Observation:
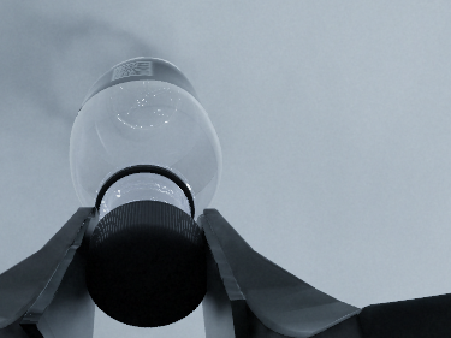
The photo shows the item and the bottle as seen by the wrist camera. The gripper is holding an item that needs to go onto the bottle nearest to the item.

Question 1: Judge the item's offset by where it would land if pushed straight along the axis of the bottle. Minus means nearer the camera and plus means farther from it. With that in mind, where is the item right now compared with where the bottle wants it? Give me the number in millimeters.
-3 mm
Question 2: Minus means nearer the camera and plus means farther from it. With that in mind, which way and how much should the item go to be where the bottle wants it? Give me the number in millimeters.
+3 mm
